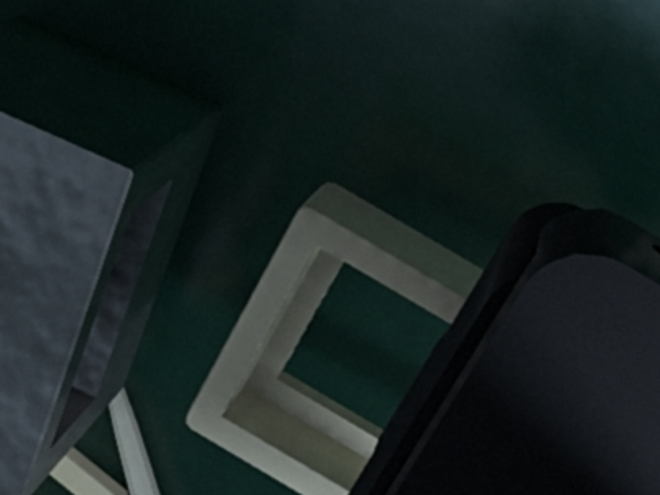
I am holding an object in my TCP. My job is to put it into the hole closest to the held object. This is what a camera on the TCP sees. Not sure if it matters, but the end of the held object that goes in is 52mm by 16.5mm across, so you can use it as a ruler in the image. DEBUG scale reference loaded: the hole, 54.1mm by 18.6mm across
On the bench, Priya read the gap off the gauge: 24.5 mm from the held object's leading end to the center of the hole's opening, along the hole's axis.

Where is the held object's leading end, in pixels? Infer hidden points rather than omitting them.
(254,299)

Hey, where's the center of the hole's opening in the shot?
(112,312)

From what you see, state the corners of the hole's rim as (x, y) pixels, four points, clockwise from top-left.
(131,211), (173,178), (95,398), (49,449)

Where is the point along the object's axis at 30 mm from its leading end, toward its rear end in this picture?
(388,378)

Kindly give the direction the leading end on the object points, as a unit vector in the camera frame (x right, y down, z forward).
[-0.86, -0.50, 0.02]

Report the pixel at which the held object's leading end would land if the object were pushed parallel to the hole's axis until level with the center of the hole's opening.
(139,248)

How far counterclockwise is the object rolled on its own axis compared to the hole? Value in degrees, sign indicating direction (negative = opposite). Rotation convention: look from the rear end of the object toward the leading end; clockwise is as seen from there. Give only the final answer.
-3

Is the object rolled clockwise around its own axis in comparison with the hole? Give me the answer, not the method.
yes

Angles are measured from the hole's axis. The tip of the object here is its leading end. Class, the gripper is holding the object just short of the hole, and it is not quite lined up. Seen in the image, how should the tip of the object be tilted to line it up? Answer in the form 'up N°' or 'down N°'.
down 6°

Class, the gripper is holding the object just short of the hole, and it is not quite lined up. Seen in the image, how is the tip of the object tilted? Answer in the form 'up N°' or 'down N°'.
up 6°

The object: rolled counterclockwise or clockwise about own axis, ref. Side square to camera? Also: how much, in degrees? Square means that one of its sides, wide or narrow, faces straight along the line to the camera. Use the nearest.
counterclockwise, 29°

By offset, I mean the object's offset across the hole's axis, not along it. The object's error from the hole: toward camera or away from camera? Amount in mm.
Toward camera, 5 mm.

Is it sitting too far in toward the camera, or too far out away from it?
Too far in toward the camera
